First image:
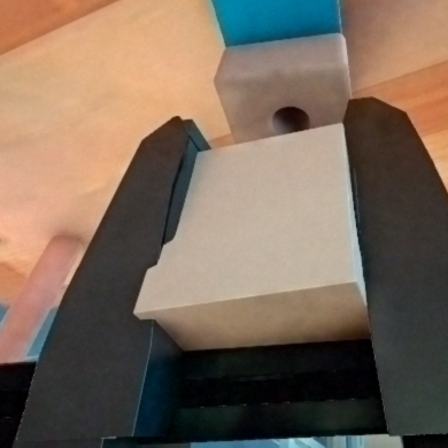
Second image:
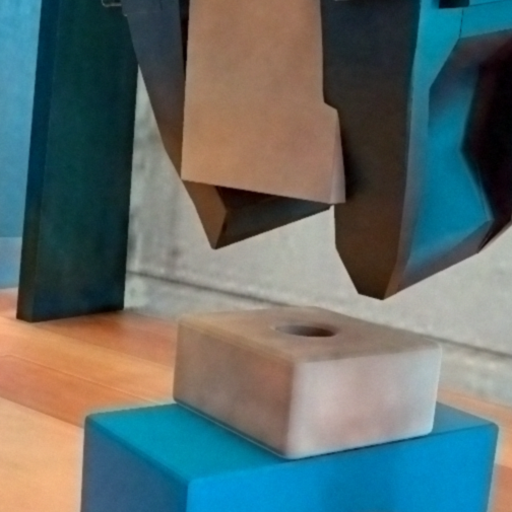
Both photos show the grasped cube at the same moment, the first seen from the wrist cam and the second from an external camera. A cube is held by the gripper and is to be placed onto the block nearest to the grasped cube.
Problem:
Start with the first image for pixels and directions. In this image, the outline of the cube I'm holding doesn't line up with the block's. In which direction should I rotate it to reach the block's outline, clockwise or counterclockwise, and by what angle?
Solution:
Clockwise, 7°.
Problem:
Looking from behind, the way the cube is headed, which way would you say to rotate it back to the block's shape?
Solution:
Clockwise.
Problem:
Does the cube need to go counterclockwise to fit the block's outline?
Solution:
No
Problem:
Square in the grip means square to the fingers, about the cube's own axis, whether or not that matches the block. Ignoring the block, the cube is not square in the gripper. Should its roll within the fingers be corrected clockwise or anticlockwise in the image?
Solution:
Clockwise
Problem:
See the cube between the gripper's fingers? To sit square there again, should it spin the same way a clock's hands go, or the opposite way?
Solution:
It should spin the same way as a clock's hands, by 6°.
